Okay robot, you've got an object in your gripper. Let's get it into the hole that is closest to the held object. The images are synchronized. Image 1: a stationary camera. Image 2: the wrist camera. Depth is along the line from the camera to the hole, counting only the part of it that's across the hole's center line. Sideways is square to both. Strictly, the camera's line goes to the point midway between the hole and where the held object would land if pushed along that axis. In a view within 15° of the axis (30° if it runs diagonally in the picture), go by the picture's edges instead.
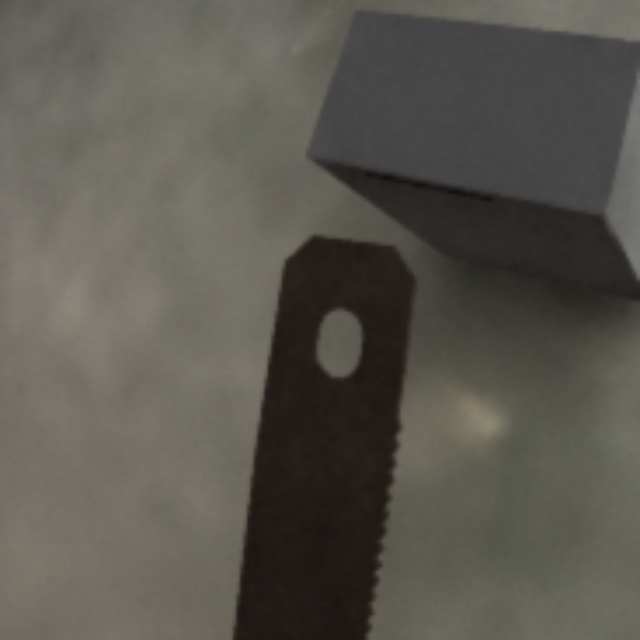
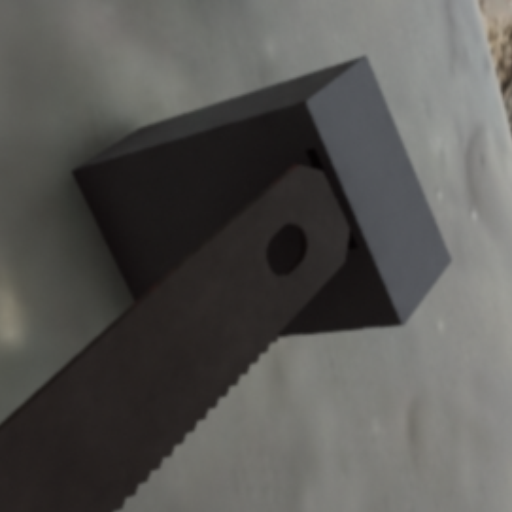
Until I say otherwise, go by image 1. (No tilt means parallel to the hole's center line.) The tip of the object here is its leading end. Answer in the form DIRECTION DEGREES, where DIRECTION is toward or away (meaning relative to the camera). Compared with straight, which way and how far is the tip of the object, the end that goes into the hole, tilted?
toward 7

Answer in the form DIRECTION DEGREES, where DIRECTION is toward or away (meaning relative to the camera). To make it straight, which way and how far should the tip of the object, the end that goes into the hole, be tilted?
away 7

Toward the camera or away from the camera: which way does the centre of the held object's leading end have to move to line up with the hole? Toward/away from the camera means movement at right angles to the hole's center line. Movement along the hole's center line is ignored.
Away

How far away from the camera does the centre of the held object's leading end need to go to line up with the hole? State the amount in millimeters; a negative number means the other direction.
+7.2

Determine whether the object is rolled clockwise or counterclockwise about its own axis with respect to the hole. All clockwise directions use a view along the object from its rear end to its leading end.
Clockwise

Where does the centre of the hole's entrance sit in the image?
(424, 185)

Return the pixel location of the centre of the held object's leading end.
(353, 240)

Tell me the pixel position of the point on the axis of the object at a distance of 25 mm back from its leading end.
(333, 391)

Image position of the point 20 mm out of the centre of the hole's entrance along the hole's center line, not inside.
(390, 295)

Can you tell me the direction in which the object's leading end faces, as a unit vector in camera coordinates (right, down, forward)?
[0.13, -0.99, 0.10]

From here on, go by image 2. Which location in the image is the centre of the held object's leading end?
(333, 200)

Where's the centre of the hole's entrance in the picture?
(332, 199)

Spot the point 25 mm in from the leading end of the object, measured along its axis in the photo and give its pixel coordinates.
(259, 274)

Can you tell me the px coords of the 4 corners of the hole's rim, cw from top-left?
(305, 150), (314, 147), (358, 248), (348, 249)

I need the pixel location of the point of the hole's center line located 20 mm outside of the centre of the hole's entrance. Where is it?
(287, 242)

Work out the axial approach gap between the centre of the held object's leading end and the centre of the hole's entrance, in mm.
13.8

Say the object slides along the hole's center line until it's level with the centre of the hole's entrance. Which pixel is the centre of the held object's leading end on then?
(363, 171)

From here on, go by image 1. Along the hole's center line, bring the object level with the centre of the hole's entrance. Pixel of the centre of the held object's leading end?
(378, 161)
